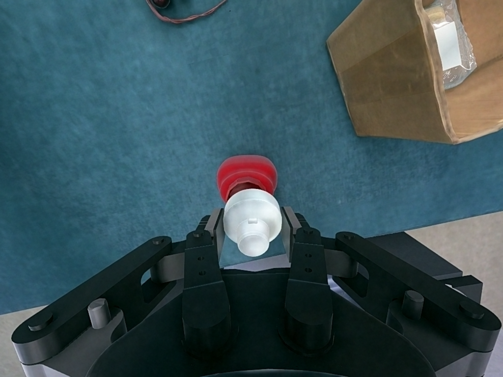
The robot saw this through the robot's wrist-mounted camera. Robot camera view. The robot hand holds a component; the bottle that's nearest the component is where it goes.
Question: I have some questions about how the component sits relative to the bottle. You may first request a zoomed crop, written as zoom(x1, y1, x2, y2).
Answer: zoom(180, 170, 300, 290)
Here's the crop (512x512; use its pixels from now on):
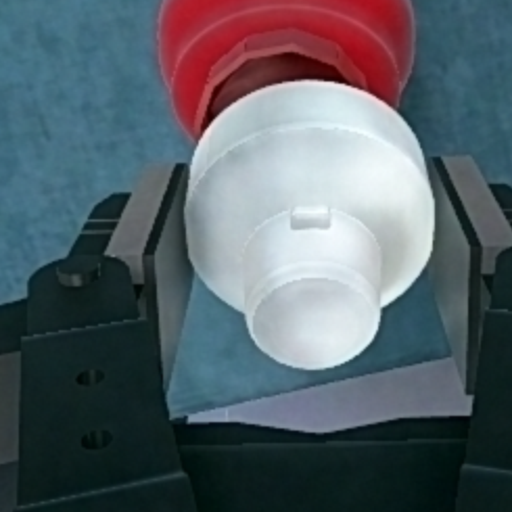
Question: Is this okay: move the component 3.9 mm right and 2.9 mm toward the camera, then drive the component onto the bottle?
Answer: Not yet. That move goes the wrong way. Swing the component's tail end 12° toward the camera, pivoting on its leading end. Move the component 3.9 mm left and 2.9 mm toward the camera. Then guide it straight on.
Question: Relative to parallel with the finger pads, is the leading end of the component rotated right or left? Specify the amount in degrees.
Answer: 0°
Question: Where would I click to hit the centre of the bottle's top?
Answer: (285, 133)
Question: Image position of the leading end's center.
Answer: (308, 181)
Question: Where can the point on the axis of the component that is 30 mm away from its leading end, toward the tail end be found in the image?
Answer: (312, 298)
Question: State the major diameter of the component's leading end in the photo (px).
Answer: 235 px
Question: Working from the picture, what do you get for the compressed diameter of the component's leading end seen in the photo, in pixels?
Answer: 193 px
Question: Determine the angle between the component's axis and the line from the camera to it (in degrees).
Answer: 35°
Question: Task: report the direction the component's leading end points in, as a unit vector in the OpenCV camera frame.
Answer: [-0.02, -0.48, 0.88]
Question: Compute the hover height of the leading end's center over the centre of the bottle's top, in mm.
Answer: 17.3 mm
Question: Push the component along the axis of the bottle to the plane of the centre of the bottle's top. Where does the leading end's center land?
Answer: (306, 147)
